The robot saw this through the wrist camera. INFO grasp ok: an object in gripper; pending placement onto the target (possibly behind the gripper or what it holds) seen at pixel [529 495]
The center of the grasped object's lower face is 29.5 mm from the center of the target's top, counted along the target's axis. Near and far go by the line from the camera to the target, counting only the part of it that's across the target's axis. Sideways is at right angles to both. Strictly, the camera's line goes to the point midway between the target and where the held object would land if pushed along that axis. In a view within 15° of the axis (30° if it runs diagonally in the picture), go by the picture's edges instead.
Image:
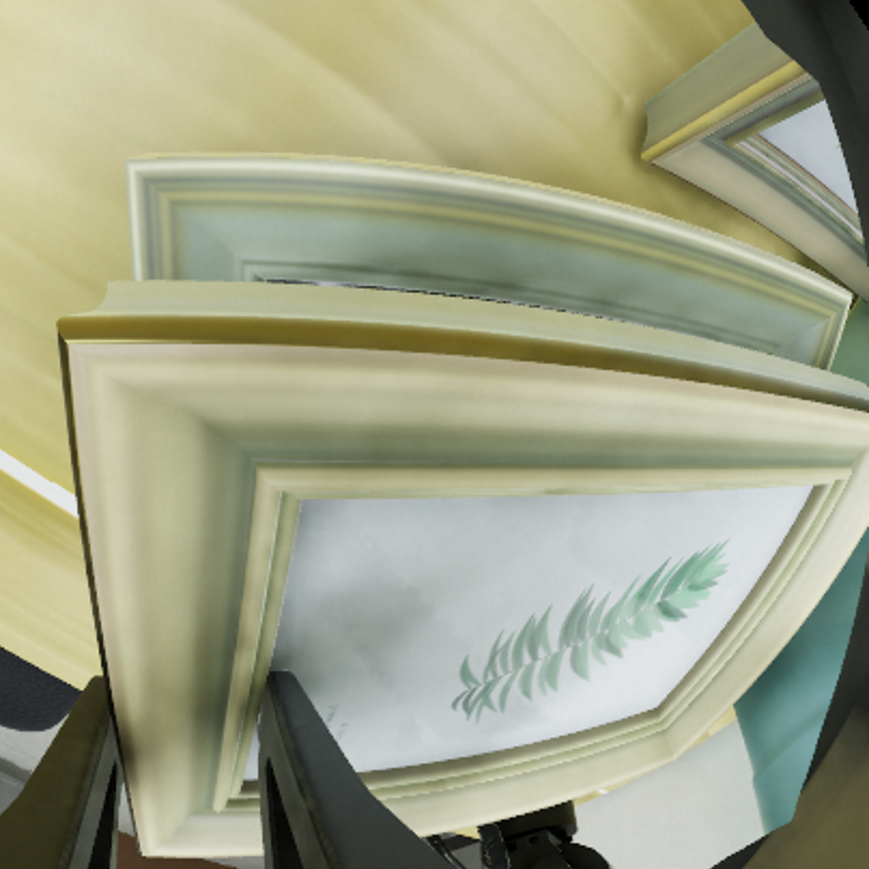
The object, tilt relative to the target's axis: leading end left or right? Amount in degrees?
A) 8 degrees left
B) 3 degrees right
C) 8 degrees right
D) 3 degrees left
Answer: A
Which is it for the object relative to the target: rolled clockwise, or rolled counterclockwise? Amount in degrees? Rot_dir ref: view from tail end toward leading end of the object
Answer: 2 degrees clockwise
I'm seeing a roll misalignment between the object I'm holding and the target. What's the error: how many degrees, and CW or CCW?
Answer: 2° CW
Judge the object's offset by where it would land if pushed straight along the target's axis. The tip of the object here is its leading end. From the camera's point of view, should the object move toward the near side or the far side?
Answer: Toward the near side.
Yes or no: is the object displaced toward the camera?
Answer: No
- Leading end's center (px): (554, 624)
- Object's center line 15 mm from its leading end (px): (581, 676)
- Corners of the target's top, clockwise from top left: (121, 158), (855, 294), (669, 658), (162, 645)
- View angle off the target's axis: 43 degrees
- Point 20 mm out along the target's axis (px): (554, 550)
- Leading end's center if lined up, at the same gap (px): (567, 581)
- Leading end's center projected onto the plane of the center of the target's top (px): (523, 538)
